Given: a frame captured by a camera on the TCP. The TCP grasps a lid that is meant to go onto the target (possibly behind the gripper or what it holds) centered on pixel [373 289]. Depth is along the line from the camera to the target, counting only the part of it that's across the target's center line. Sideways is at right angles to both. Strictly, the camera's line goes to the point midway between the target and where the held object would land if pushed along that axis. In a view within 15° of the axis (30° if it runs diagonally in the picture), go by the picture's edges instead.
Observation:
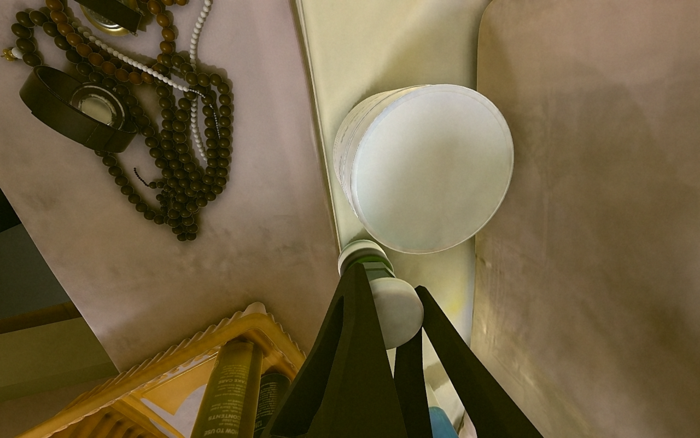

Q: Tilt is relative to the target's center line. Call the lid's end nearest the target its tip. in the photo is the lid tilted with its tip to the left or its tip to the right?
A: right
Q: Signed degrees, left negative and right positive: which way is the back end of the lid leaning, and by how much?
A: -2.2°
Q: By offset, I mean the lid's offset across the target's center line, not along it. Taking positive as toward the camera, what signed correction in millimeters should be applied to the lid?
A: -7.7 mm
